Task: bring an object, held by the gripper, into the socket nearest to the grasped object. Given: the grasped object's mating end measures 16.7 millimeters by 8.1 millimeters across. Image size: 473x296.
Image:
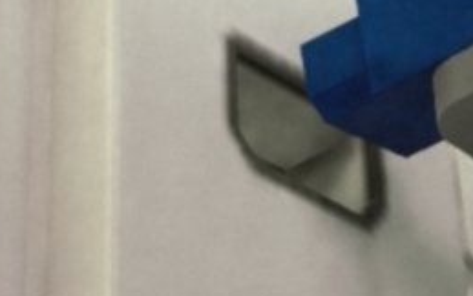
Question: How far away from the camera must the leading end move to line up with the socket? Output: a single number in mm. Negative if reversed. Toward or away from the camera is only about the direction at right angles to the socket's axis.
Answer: -3

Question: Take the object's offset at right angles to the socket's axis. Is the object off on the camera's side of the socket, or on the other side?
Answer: the other side

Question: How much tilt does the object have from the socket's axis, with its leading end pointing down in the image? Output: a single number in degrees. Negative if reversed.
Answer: -1

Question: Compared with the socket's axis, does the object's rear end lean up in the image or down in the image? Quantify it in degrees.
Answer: Down, 1°

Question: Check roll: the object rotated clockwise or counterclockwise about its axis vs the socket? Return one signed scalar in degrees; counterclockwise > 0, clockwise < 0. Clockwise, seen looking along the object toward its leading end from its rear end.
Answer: 7

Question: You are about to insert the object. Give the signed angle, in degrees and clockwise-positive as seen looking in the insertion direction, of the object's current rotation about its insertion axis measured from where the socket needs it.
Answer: -7°
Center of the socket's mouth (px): (309, 138)
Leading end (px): (360, 106)
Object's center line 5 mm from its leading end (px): (400, 85)
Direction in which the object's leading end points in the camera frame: [-0.81, 0.40, 0.44]
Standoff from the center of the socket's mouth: 5 mm
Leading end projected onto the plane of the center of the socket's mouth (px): (322, 126)
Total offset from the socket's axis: 3 mm
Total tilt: 1°
